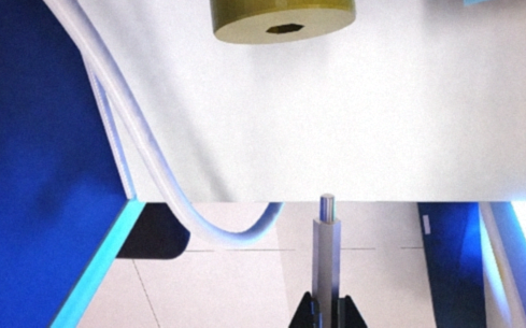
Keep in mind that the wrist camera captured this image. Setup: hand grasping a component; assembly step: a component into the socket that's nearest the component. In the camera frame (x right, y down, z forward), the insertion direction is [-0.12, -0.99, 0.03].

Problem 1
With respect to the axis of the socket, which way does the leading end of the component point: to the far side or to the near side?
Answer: Near side
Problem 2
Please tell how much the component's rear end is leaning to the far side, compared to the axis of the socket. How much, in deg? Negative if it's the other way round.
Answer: +8
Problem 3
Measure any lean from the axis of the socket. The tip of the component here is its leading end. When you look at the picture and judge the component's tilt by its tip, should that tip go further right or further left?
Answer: The tip should go further left.
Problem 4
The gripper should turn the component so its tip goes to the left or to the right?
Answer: So the tip goes to the left.
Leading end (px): (327, 195)
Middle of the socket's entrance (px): (284, 29)
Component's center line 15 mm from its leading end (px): (326, 267)
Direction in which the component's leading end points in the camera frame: [0.01, -0.99, -0.11]
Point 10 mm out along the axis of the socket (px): (290, 77)
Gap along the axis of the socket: 34.3 mm
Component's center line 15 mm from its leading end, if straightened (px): (336, 270)
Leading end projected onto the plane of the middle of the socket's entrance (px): (307, 25)
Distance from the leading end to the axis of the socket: 4.6 mm
